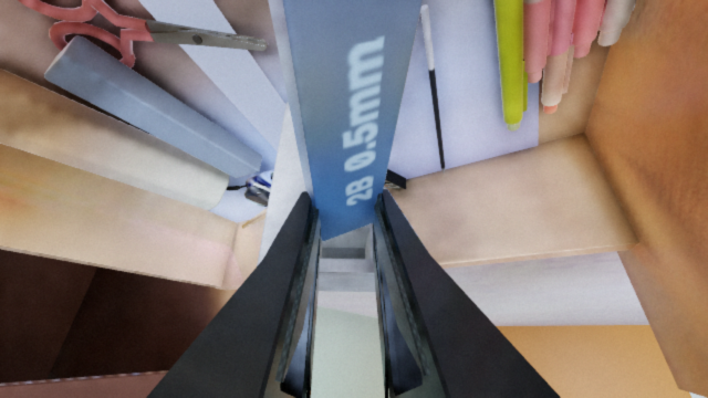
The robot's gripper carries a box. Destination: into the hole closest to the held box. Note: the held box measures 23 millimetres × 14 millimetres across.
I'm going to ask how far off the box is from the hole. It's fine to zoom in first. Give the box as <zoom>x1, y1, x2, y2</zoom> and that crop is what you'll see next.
<zoom>150, 0, 530, 380</zoom>
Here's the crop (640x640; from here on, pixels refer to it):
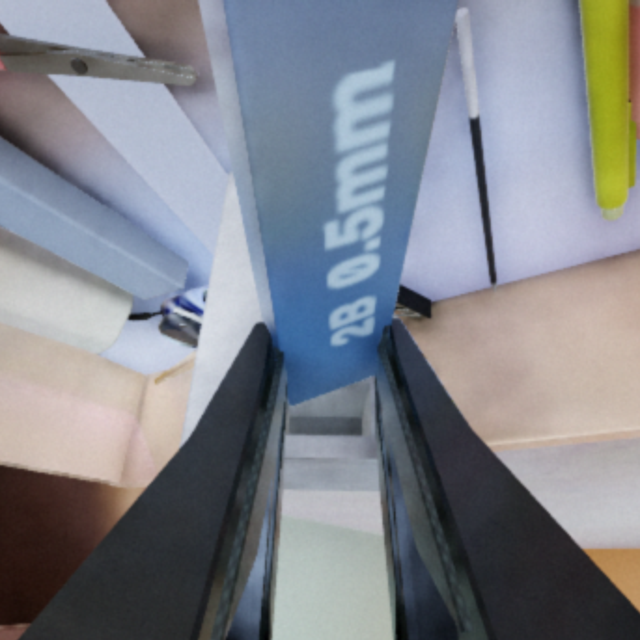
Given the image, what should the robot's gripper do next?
Tilt the box's rear end 6° toward the viewer, pivoting on its leading end. Turn it 24° clockwise, as seen from its rear end. Shift the box 5 mm toward the viewer. Then slide it straight in.
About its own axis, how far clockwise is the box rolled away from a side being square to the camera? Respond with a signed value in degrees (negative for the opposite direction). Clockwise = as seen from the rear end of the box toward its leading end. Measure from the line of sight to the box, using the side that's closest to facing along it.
-22
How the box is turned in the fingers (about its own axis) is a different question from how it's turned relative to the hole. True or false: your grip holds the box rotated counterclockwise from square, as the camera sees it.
True
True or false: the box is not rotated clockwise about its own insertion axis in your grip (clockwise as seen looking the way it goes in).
True
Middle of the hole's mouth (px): (324, 407)
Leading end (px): (325, 366)
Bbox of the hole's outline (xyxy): [276, 379, 370, 436]
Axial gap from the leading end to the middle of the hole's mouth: 15 mm
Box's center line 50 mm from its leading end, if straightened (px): (324, 220)
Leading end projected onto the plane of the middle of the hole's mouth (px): (325, 388)
